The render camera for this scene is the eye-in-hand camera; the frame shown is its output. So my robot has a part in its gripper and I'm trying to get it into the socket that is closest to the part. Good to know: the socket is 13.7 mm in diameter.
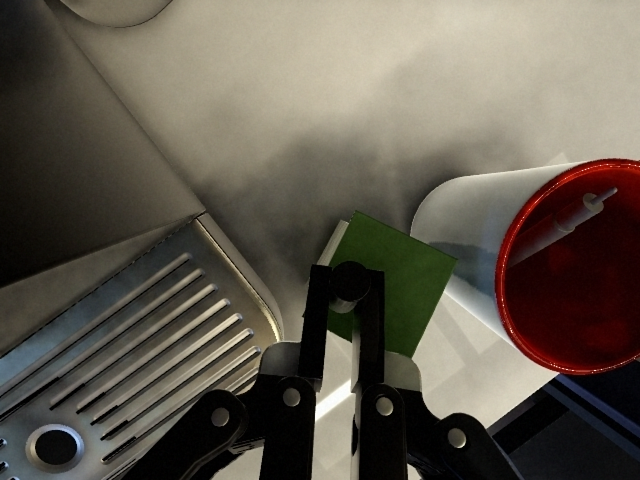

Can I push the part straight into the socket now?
Not yet. Swing the part's tail end 3.7° left and 9.3° down in the image, pivoting on its leading end. Then guide it straight in.
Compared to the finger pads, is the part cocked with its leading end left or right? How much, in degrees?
right, 0.1°
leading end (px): (341, 297)
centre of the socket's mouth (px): (341, 296)
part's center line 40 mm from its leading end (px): (349, 281)
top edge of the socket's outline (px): (341, 280)
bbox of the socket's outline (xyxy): [325, 280, 357, 313]
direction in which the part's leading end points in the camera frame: [-0.01, 0.27, 0.96]
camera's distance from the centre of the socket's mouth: 15.8 cm
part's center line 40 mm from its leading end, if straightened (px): (341, 303)
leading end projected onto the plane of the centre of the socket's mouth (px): (341, 297)
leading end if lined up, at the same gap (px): (341, 297)
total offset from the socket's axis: 0.3 mm
